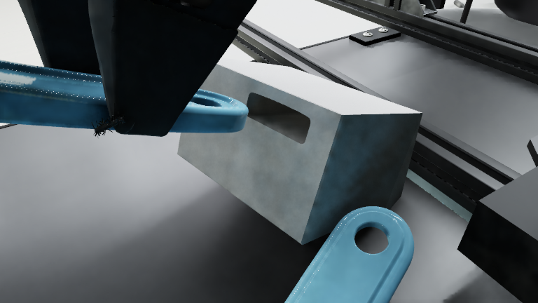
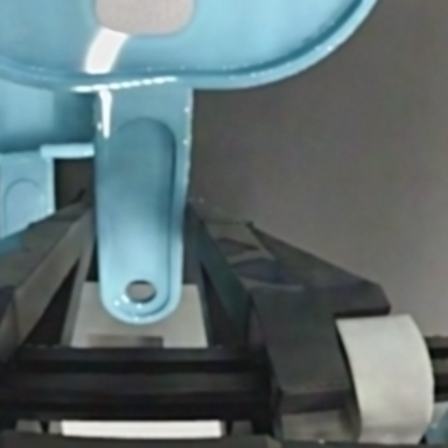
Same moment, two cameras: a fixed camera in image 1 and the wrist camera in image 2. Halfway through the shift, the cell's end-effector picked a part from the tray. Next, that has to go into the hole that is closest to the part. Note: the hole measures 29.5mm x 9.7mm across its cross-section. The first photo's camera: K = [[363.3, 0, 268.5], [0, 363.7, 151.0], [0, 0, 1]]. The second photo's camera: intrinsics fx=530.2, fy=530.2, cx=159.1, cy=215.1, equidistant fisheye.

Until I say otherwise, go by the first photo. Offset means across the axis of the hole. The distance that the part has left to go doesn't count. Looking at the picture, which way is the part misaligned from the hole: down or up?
Up

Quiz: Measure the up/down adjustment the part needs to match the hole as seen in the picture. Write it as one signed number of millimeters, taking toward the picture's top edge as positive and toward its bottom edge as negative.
-2.2 mm

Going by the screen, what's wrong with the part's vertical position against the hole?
It's high

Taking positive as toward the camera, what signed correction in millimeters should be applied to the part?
+5.1 mm

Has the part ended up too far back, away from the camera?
Yes

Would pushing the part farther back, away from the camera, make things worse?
Yes

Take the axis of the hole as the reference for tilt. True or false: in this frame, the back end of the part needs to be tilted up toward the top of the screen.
False

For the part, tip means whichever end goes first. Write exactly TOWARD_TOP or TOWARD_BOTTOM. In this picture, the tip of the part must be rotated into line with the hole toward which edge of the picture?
TOWARD_TOP
